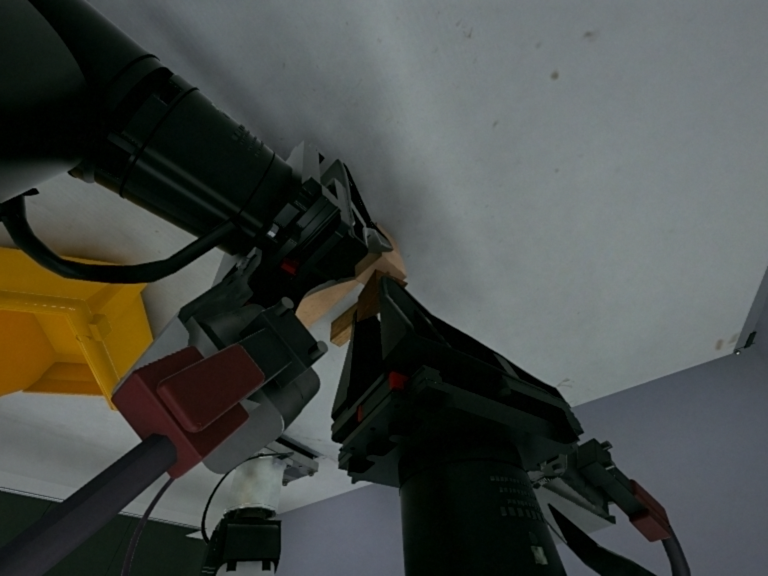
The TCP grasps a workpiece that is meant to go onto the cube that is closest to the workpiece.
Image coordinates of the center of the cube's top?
(381, 278)
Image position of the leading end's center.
(382, 289)
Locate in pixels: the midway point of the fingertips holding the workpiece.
(381, 299)
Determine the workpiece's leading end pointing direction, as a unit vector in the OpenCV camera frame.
[-0.05, -0.61, 0.79]
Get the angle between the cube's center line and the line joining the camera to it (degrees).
36
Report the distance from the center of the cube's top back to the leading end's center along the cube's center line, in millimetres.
14.8
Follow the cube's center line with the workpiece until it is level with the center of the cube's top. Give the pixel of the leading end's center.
(380, 278)
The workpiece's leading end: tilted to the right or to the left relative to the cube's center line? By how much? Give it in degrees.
3 degrees right
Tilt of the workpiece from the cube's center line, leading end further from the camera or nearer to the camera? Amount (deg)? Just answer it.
1 degree further
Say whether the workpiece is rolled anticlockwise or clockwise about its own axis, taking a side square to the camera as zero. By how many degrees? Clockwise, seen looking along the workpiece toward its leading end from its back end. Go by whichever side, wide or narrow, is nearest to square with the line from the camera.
32 degrees clockwise
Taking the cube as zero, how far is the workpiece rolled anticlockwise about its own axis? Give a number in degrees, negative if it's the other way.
18
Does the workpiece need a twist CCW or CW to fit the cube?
It needs an 18° twist CW.
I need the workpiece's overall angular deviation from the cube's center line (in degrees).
3
